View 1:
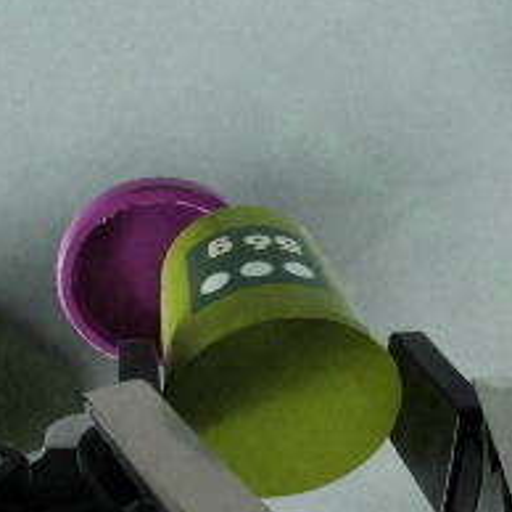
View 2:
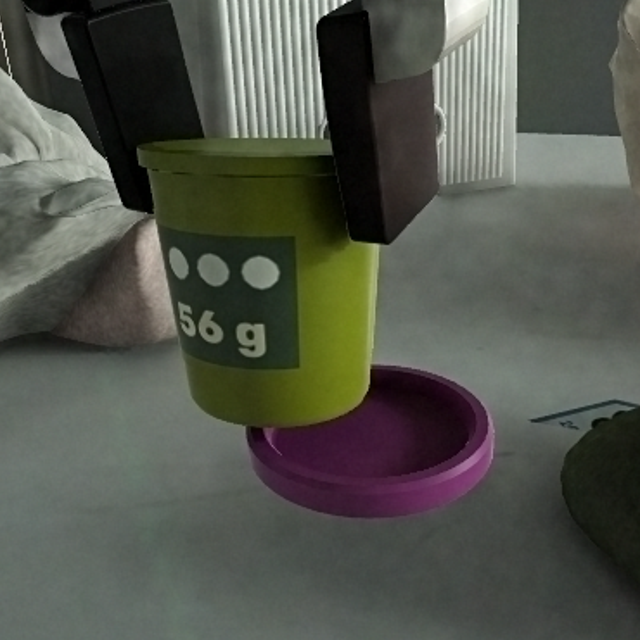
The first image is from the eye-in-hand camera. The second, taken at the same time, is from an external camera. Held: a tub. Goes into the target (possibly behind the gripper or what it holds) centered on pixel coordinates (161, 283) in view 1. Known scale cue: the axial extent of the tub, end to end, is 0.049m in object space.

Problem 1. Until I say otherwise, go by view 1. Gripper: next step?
Swing the tub's back end 5° closer to the camera, pivoting on its leading end. Shift the tub 19 mm left and 2 mm farther from the camera. Then slide it straight in.
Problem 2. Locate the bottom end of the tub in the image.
(240, 271)
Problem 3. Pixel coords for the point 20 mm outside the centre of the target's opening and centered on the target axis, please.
(164, 328)
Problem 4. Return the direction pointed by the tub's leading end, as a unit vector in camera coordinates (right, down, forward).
[-0.09, -0.54, 0.83]
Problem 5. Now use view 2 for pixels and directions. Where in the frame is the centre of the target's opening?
(368, 416)
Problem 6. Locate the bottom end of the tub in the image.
(280, 389)
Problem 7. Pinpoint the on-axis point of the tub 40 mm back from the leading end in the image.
(275, 196)
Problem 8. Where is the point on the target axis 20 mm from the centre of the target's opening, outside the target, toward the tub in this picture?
(368, 325)
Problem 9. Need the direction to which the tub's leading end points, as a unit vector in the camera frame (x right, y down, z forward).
[-0.01, 0.94, 0.33]
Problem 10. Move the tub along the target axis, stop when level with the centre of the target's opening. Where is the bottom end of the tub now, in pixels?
(281, 404)
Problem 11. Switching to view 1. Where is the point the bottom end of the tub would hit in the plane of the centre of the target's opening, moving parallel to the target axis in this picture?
(238, 264)
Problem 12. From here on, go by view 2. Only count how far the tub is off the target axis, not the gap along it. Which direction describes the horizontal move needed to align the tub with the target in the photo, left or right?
Right
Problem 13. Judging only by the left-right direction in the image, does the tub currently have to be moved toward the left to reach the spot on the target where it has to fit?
No
